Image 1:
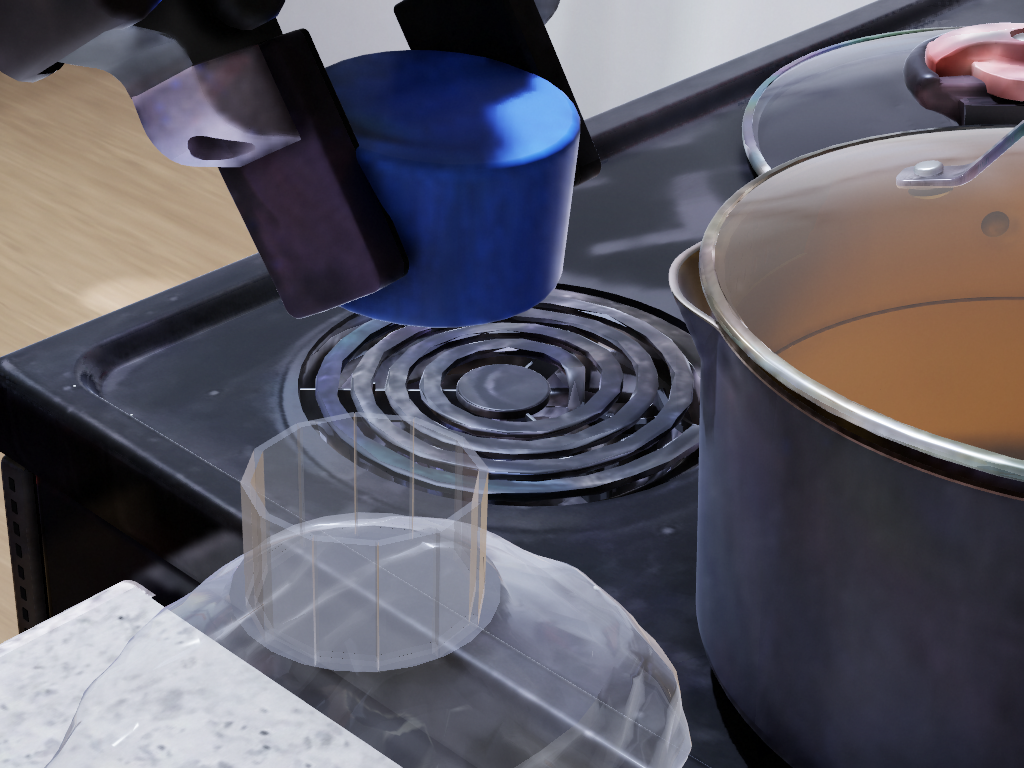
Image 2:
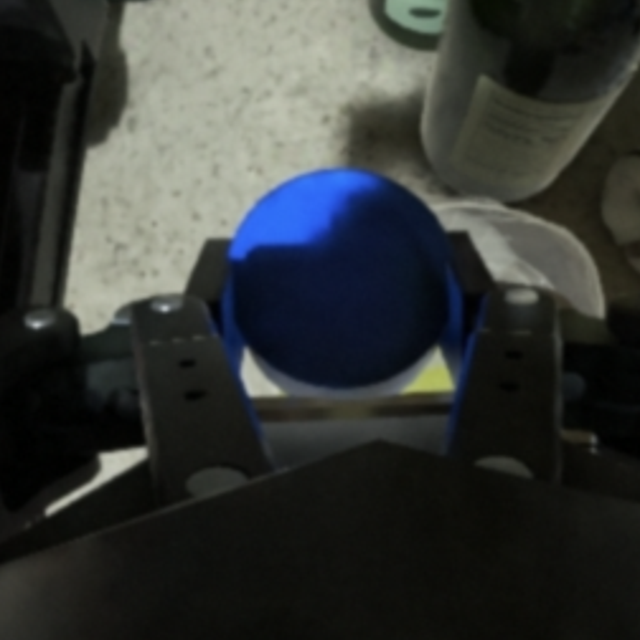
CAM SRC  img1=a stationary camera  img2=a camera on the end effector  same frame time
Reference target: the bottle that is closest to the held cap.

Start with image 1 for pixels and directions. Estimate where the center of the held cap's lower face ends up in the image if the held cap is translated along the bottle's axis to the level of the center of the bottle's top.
(424, 386)
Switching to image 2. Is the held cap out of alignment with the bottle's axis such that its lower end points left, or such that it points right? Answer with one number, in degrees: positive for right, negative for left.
1
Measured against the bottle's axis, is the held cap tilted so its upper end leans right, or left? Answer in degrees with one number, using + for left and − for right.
1
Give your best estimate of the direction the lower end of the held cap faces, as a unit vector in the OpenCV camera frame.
[-0.04, 0.36, 0.93]
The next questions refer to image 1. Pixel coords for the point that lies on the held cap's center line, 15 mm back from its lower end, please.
(432, 173)
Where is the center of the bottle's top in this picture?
(365, 475)
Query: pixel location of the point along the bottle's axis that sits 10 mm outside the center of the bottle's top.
(365, 417)
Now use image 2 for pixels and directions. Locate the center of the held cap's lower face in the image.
(341, 311)
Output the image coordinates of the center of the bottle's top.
(446, 281)
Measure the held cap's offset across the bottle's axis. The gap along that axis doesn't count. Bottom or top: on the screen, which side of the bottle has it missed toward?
bottom
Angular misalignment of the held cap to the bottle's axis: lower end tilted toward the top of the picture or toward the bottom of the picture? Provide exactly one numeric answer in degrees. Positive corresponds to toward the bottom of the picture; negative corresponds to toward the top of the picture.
4
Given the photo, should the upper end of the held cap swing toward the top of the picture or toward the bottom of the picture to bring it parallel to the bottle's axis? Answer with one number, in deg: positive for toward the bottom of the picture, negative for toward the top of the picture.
4
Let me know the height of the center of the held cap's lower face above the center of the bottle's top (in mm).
22.2
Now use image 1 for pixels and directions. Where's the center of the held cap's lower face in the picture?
(425, 261)
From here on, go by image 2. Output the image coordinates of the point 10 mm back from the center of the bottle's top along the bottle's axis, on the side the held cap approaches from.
(452, 271)
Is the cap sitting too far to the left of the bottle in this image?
Yes
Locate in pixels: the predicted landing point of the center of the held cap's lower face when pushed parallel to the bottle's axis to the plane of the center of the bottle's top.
(340, 329)
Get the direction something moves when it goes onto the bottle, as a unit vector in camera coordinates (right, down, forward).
[-0.06, 0.30, 0.95]
